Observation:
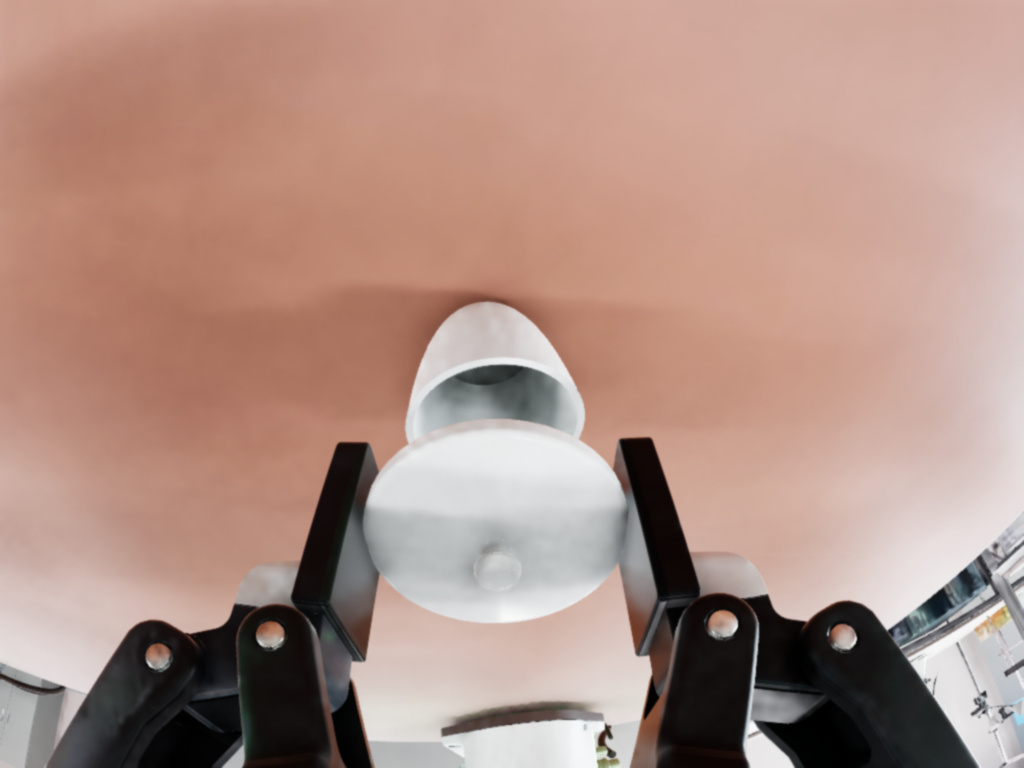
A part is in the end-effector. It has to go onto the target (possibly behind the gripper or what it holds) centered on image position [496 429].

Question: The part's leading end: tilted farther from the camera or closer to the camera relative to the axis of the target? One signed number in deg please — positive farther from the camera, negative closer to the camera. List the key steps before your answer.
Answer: Leading end at (496, 529)
10 mm back along its center line: (497, 566)
If it were straight, that would be at (501, 574)
The difference has a component of 6.3 px closer to the camera
At about 2.51 px/mm, that's 6.3 / 2.51 = 2.5 mm
Its back end leans asin(2.5 / 10) = 14° that way, so its leading end points farther from the camera
Answer: 14
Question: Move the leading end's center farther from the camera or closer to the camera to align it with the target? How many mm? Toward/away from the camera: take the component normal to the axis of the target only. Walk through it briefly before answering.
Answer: Leading end at (496, 529), target at (496, 429)
Gap along the axis ≈ 29.4 mm
Pushed straight on, it lands at (484, 423)
Its miss has a component of 7.5 px closer to the camera
Scale that way ≈ 2.95 px/mm
Offset = 7.5 / 2.95 = 2.5 mm
Answer: 2.5 mm farther
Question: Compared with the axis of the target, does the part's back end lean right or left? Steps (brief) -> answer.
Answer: Leading end at (496, 529)
10 mm back along its center line: (497, 566)
If it were straight, that would be at (501, 574)
The difference has a component of 3.1 px left
At about 5.5 px/mm, that's 3.1 / 5.5 = 0.6 mm
Its back end leans asin(0.6 / 10) = 3° that way, so its leading end points right
Answer: Left
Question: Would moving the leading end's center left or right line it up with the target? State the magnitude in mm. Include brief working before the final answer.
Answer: Leading end at (496, 529), target at (496, 429)
Gap along the axis ≈ 29.4 mm
Pushed straight on, it lands at (484, 423)
Its miss has a component of 11.4 px left
Scale that way ≈ 4.24 px/mm
Offset = 11.4 / 4.24 = 2.7 mm
Answer: 2.7 mm right
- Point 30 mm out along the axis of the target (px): (511, 536)
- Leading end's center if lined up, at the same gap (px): (510, 534)
